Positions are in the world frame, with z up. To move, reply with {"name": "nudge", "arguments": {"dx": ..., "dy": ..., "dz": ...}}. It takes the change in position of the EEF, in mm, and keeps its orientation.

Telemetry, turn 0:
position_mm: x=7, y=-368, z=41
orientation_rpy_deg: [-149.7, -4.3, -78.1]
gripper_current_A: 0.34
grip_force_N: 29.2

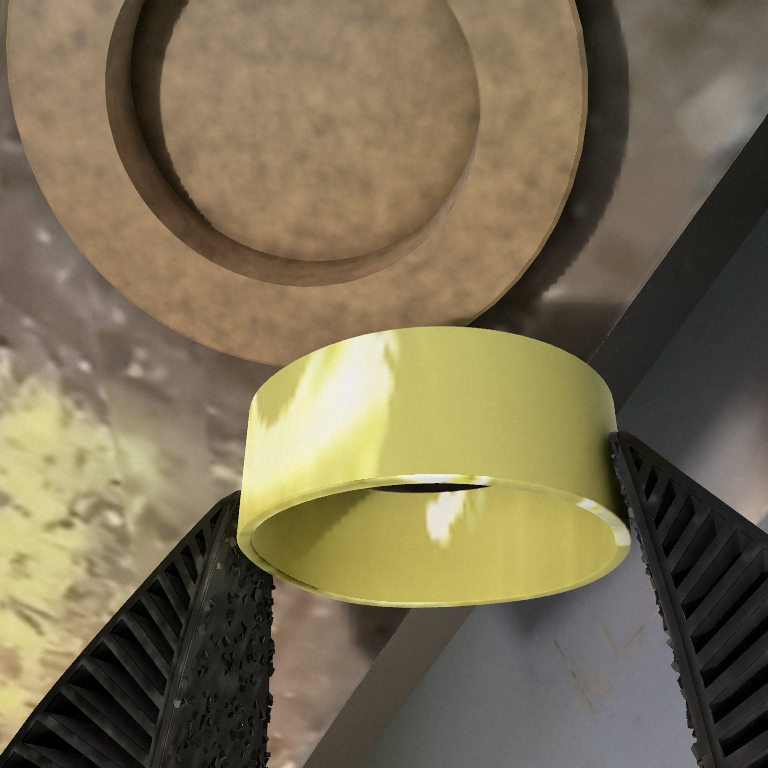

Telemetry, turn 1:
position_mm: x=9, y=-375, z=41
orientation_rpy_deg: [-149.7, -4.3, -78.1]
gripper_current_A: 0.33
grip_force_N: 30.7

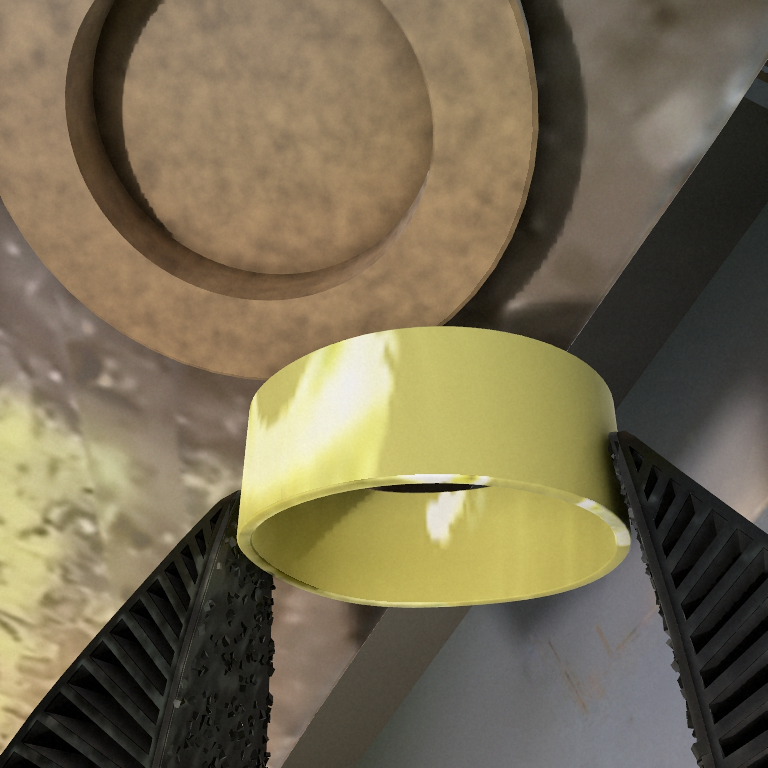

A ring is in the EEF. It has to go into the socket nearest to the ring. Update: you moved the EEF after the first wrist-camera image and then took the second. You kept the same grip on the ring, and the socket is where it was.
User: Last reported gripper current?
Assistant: 0.33 A
